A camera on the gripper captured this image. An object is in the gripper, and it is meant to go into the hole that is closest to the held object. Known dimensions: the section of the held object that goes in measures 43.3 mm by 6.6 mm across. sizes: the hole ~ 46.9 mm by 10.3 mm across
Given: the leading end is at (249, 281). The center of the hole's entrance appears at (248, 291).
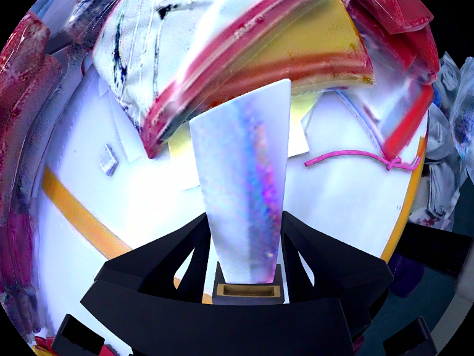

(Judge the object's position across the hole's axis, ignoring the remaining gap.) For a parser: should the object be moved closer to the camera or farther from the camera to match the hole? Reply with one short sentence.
It should be moved closer to the camera.
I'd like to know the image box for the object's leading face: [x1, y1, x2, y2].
[225, 277, 273, 283]
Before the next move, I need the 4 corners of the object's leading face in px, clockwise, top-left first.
(226, 277), (272, 277), (273, 283), (225, 283)
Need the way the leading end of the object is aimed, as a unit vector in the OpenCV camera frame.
[0.05, 0.88, 0.48]
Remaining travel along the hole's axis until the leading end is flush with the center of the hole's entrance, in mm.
8.3 mm
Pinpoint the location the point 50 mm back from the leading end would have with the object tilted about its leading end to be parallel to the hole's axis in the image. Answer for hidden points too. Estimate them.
(254, 247)
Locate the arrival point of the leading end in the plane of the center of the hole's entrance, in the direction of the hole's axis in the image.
(248, 285)
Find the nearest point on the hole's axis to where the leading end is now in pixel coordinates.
(249, 287)
